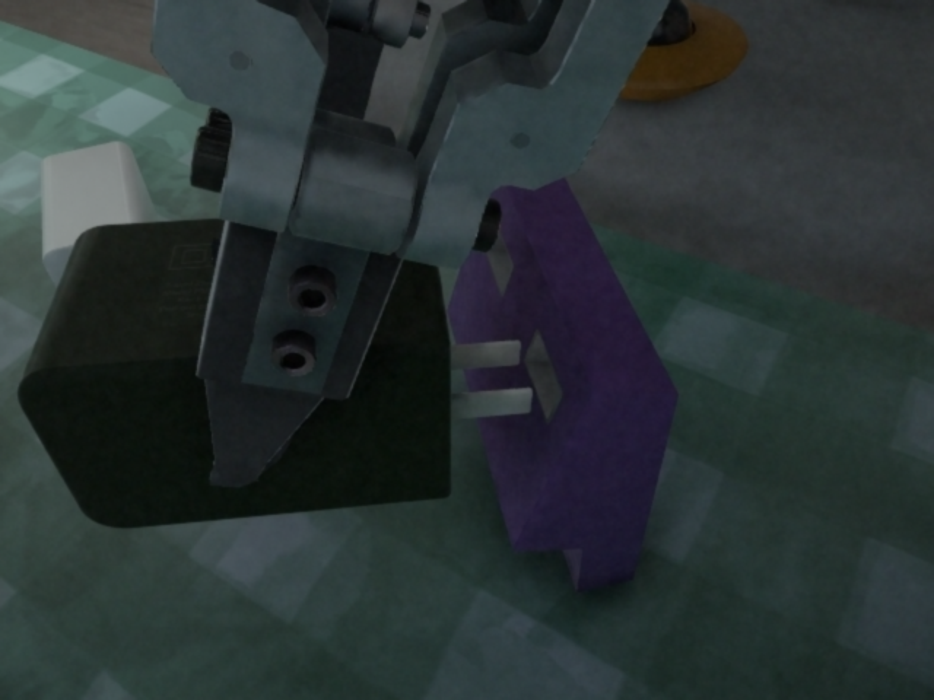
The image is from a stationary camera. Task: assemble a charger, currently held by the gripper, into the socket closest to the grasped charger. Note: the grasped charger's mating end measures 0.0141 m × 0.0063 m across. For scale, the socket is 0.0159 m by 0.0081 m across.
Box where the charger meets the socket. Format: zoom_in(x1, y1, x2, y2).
zoom_in(230, 210, 580, 560)
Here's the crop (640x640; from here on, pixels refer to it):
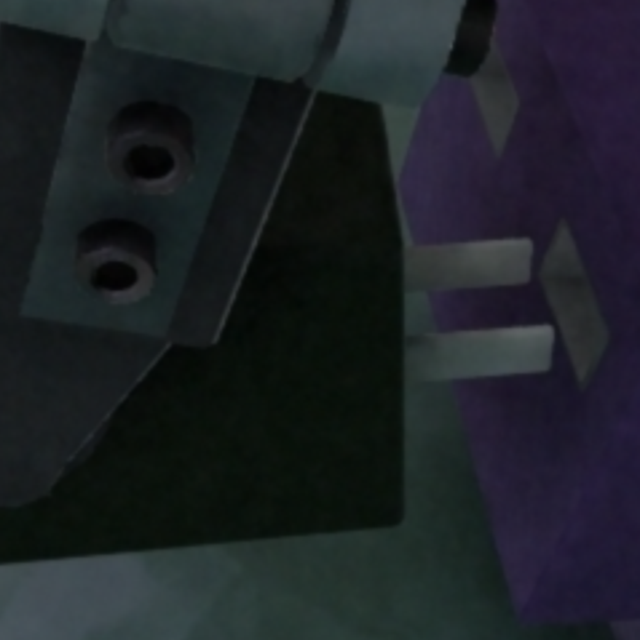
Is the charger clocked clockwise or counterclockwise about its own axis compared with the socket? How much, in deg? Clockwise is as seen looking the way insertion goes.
0°
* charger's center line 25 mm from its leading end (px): [299, 322]
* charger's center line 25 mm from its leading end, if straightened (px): [305, 295]
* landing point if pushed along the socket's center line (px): [578, 304]
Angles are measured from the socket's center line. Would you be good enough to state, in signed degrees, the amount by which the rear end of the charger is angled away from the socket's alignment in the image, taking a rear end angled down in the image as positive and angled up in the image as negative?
+6°
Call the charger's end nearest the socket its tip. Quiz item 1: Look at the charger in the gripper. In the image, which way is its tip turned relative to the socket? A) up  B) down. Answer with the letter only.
A
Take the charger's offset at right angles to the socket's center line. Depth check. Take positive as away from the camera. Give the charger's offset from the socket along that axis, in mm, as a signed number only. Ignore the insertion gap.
-1.7
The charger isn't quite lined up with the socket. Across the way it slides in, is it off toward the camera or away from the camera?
toward
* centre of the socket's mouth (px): [572, 303]
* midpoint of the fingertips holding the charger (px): [22, 339]
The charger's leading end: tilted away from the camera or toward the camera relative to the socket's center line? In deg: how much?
toward, 13°
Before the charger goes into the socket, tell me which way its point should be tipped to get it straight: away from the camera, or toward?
Away
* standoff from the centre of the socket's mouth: 4.3 mm
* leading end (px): [541, 302]
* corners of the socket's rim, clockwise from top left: [564, 224], [605, 331], [580, 384], [541, 277]
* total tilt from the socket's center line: 15°
